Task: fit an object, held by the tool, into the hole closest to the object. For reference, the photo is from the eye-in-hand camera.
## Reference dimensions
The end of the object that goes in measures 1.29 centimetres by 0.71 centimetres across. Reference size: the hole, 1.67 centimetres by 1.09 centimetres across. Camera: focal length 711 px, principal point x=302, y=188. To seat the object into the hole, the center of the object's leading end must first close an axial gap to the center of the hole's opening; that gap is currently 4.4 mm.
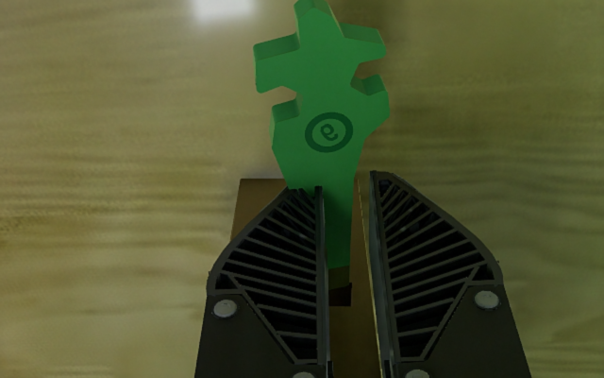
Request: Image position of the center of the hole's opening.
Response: x=323, y=294
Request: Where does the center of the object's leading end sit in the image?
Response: x=323, y=283
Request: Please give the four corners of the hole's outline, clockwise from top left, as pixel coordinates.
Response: x=294, y=282, x=351, y=282, x=353, y=306, x=294, y=306
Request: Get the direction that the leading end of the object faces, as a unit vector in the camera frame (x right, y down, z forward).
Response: [0.03, 0.77, 0.64]
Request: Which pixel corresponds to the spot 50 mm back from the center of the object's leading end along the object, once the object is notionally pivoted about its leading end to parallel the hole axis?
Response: x=325, y=120
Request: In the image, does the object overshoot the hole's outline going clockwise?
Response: No.
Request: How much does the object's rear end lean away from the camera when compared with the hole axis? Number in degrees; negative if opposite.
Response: -10
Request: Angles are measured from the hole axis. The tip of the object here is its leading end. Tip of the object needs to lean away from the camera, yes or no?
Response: No
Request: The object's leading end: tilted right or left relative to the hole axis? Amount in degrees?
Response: Right, 1 deg
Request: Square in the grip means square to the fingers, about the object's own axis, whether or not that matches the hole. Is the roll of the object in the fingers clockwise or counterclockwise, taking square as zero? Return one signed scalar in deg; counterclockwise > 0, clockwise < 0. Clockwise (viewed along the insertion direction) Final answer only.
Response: +8
